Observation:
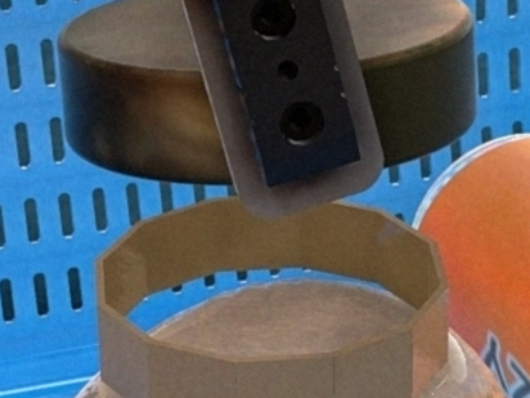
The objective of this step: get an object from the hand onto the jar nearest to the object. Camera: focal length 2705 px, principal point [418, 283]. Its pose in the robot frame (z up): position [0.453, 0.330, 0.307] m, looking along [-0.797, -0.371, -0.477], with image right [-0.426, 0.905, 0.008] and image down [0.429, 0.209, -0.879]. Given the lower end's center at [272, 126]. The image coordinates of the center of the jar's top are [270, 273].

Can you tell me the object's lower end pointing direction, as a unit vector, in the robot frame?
[0.12, 0.11, -0.99]

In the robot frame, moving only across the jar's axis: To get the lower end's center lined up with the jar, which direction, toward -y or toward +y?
-y

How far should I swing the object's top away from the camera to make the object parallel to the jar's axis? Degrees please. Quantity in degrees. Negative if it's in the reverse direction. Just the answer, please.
-9

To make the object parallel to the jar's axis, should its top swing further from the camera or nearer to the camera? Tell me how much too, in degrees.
nearer, 9°

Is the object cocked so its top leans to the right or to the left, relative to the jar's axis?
left

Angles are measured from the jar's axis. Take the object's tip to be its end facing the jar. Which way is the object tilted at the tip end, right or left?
Right

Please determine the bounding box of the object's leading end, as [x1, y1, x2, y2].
[66, 73, 477, 188]

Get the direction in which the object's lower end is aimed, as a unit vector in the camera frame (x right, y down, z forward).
[0.04, 0.94, 0.33]

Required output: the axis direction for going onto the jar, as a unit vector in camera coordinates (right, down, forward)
[-0.01, 0.88, 0.48]

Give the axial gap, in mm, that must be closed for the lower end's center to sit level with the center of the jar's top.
26.8 mm

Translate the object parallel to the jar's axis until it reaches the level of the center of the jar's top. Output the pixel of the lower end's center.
[275, 274]
